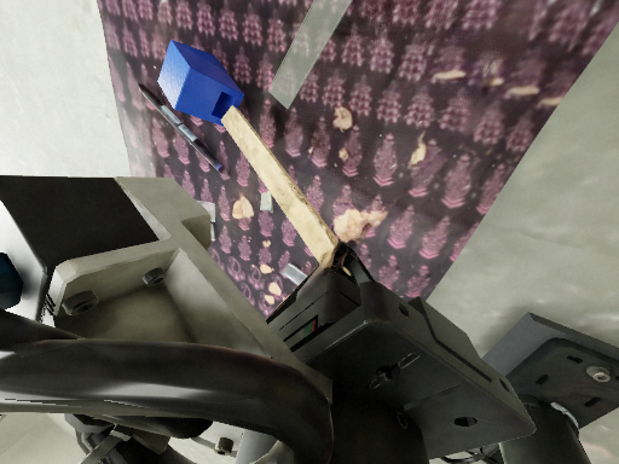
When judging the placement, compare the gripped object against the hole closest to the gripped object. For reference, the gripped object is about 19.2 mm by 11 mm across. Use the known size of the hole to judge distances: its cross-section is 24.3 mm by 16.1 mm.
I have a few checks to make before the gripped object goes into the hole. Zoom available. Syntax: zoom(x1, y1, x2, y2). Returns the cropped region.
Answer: zoom(170, 60, 300, 190)
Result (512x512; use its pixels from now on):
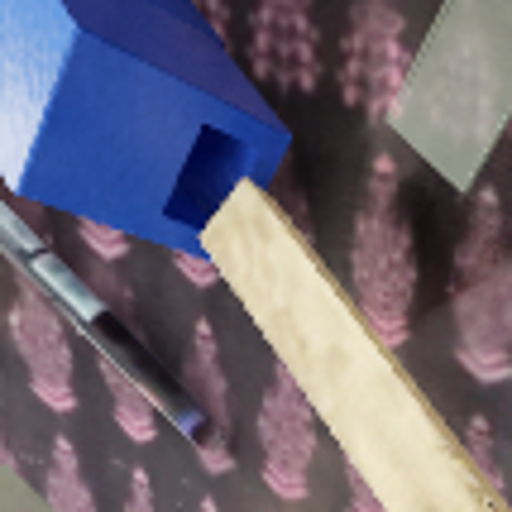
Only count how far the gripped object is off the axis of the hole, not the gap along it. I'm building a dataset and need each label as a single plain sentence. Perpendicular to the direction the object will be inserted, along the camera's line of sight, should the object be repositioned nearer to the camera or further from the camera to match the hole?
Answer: It should be repositioned nearer to the camera.
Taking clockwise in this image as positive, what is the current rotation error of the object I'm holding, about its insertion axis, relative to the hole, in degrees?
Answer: +12°
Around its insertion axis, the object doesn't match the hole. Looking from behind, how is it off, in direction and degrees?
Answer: Clockwise by 12°
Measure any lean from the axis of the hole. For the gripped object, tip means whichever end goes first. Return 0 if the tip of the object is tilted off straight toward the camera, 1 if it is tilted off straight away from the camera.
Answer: 1
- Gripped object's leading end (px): (236, 219)
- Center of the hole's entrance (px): (211, 182)
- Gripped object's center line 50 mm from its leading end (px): (327, 344)
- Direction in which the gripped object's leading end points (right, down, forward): [-0.54, -0.76, 0.36]
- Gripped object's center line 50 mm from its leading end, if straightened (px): (329, 349)
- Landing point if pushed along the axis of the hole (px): (231, 212)
